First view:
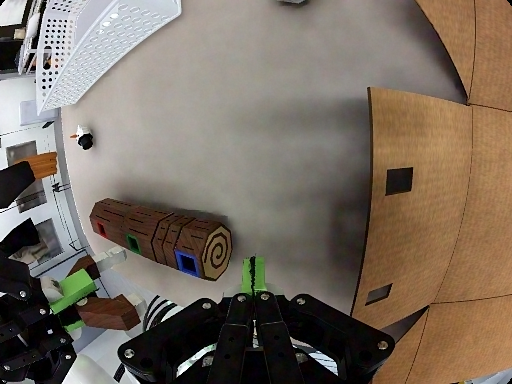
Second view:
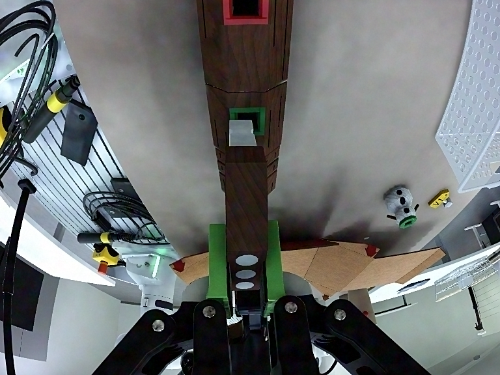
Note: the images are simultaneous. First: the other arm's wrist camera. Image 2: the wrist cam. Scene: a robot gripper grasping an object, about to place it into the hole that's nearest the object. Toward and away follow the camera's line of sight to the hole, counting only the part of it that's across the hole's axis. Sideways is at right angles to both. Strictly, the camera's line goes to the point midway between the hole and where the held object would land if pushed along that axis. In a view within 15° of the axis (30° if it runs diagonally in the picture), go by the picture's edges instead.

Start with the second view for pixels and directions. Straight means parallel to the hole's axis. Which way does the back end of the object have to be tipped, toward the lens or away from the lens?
Away from the lens
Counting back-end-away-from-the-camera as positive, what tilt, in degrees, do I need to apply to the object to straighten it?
7.9 degrees
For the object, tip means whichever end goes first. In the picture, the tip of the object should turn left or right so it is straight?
right
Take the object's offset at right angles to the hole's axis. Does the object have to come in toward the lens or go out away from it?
out
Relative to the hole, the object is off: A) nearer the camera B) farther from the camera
A
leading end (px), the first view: (124, 251)
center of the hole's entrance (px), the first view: (133, 244)
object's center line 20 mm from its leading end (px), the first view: (107, 259)
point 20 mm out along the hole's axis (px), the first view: (117, 253)
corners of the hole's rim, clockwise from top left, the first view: (127, 236), (135, 239), (139, 252), (131, 248)
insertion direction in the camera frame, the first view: [0.39, -0.29, 0.87]
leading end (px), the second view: (239, 126)
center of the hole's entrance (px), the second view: (247, 122)
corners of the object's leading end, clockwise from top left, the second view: (231, 118), (249, 118), (248, 134), (230, 134)
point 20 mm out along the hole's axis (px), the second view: (248, 143)
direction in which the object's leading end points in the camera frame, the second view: [-0.08, -0.68, 0.73]
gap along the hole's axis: 10.4 mm
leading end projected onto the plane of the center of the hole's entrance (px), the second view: (239, 116)
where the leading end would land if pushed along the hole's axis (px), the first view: (132, 247)
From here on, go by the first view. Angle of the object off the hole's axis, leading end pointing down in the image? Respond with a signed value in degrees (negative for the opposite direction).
5.8
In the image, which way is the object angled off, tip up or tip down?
Tip down
